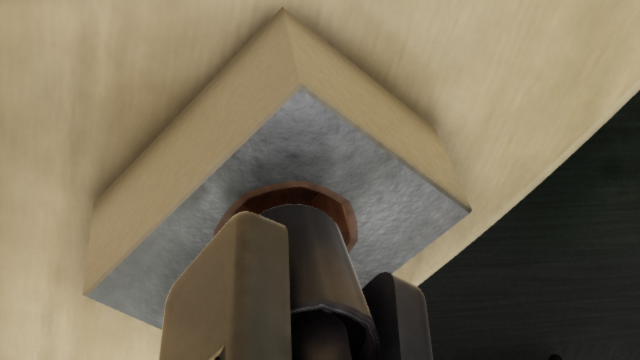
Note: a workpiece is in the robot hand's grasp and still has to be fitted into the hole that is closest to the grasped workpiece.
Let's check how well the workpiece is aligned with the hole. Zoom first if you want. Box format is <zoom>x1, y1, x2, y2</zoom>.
<zoom>140, 50, 450, 360</zoom>
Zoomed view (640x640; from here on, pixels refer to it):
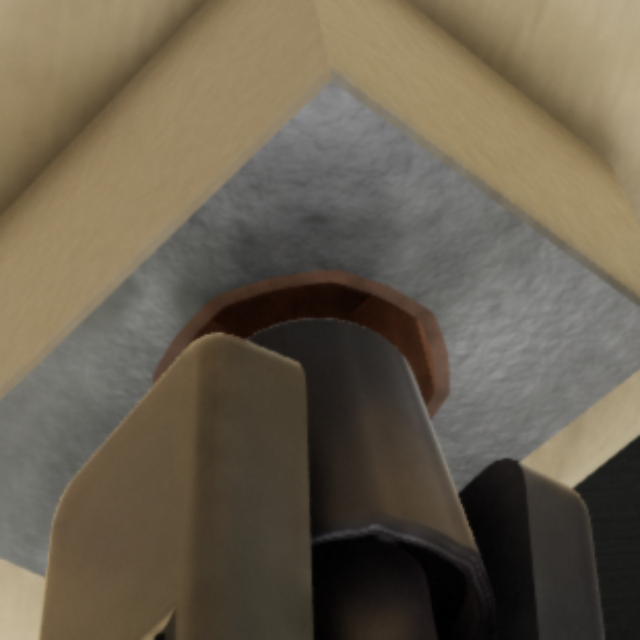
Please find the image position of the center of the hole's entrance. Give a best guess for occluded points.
(304, 385)
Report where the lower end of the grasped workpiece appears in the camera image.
(309, 404)
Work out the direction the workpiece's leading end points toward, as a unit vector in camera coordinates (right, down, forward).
[-0.14, -0.55, 0.83]
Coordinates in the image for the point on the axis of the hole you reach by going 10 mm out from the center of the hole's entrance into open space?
(320, 483)
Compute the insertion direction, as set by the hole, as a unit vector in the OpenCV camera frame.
[-0.15, -0.64, 0.76]
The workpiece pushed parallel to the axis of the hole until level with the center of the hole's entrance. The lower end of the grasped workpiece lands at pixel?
(301, 356)
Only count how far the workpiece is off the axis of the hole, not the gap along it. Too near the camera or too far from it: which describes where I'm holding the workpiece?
Too near the camera.
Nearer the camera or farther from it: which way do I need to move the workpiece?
Farther from it.
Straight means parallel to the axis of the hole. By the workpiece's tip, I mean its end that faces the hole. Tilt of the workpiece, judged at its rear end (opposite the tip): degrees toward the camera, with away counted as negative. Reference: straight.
7°
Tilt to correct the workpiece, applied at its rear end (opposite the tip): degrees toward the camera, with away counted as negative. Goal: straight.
-7°
